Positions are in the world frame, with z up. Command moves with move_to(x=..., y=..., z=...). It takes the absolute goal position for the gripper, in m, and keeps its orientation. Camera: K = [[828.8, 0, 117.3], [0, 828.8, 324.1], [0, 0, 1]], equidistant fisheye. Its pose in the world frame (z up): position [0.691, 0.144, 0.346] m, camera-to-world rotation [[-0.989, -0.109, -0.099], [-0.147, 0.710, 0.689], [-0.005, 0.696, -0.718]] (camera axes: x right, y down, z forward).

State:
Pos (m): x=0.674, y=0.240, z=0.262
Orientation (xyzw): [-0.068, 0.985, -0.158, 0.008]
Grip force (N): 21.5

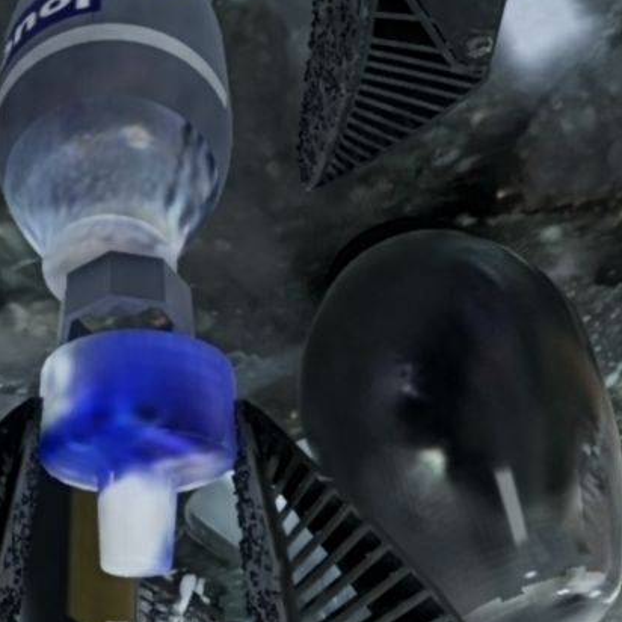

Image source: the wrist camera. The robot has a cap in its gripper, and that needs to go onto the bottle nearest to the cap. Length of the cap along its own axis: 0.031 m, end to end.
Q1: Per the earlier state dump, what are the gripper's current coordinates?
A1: x=0.674, y=0.240, z=0.262
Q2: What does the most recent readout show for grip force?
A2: 21.5 N
